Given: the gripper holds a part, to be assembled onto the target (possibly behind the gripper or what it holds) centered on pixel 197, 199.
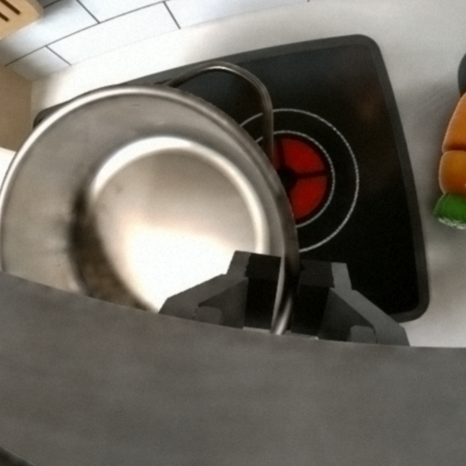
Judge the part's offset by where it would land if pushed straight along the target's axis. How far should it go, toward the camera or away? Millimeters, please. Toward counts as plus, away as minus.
-5 mm
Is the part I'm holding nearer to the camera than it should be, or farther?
It's nearer than it should be.
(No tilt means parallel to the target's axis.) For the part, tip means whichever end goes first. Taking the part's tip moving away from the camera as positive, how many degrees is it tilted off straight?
2°
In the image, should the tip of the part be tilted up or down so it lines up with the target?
down
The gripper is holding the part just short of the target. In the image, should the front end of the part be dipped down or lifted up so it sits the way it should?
down
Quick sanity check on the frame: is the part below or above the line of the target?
Below
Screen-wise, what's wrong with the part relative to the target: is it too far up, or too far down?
It's too far down on the screen.
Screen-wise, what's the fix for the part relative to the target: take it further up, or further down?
Take it further up on the screen.
